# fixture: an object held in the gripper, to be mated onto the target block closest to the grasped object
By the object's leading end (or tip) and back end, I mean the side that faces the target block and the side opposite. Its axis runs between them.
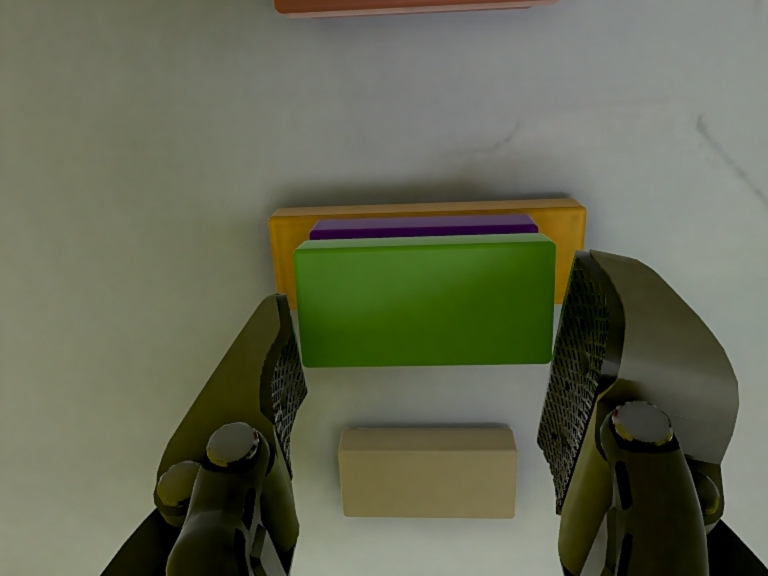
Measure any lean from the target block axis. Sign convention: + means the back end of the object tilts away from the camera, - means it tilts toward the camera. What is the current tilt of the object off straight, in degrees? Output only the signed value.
-6
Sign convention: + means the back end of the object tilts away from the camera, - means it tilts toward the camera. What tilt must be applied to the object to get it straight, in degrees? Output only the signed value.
+6
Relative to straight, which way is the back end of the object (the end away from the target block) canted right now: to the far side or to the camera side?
Camera side
